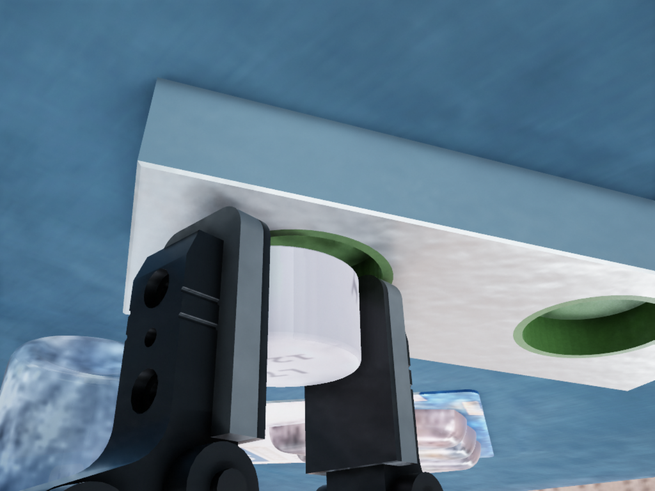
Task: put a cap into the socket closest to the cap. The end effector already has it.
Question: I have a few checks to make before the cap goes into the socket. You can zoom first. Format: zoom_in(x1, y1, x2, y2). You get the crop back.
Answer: zoom_in(90, 90, 440, 440)
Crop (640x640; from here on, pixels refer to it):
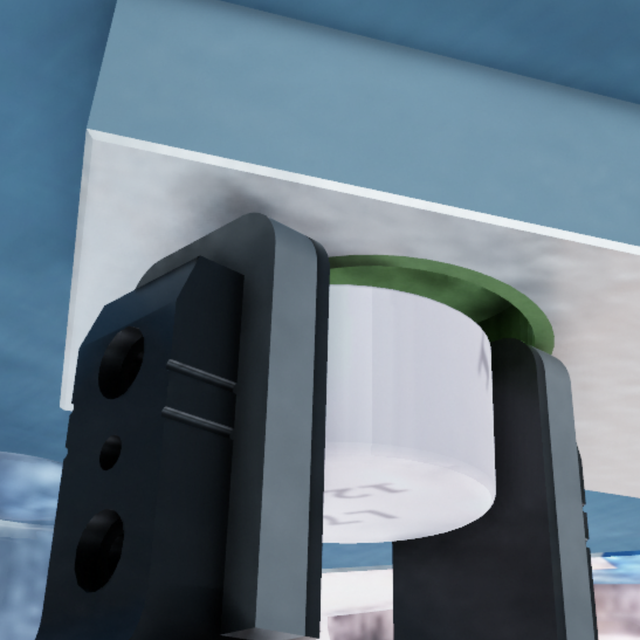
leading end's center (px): (342, 350)
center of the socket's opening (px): (387, 342)
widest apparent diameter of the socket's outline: 296 px
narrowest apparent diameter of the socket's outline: 137 px
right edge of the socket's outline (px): (533, 352)
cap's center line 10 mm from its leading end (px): (339, 438)
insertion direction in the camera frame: [0.03, -0.86, 0.51]
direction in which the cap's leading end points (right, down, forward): [0.00, -0.89, 0.46]
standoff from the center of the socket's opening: 6.0 mm
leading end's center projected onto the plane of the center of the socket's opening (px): (346, 302)

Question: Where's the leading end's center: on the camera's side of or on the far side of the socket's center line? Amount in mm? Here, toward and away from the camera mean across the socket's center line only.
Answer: 8.9 mm to the camera's side

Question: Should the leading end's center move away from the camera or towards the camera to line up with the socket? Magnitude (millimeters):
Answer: 8.9 mm away

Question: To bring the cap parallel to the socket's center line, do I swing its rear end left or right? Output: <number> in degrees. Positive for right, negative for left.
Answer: -3

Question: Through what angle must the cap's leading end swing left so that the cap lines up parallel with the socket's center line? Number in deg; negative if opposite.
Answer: -3

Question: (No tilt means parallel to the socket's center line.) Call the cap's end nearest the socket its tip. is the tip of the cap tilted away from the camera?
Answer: no

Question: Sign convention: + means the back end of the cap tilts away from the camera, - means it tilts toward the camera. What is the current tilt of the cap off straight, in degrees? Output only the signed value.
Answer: +3
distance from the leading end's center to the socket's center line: 10.2 mm
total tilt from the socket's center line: 4°
